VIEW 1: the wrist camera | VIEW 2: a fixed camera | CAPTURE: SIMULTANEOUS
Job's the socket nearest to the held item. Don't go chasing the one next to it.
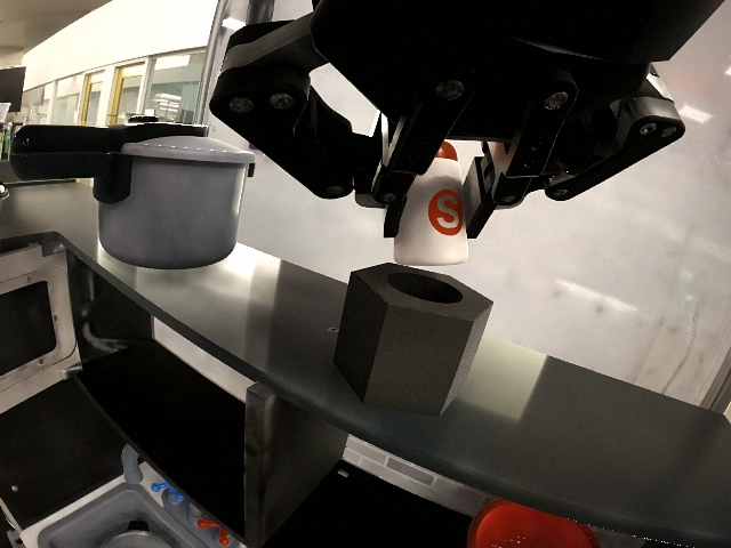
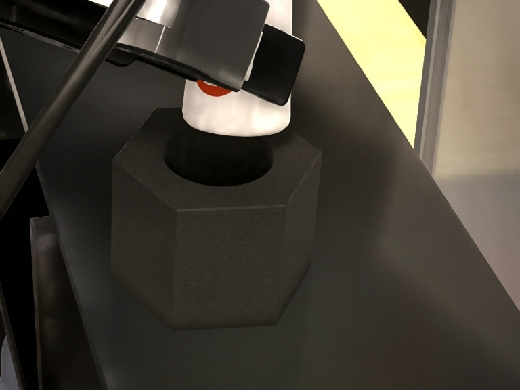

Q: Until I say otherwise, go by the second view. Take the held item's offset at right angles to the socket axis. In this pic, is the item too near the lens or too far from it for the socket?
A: Too far
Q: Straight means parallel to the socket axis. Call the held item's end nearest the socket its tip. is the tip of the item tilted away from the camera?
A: no
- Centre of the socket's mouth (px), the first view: x=424, y=286
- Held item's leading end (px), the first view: x=430, y=263
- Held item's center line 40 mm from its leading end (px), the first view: x=428, y=177
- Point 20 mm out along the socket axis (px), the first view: x=436, y=244
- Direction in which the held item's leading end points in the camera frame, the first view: [0.03, 1.00, 0.09]
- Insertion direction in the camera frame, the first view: [-0.20, 0.93, 0.30]
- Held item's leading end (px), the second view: x=235, y=125
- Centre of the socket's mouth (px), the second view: x=218, y=154
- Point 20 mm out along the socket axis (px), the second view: x=221, y=101
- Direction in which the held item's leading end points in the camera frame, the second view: [-0.06, 0.96, 0.29]
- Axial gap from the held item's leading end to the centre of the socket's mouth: 0.97 cm
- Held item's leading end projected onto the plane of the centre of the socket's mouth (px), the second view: x=234, y=150
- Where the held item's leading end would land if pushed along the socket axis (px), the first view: x=425, y=283
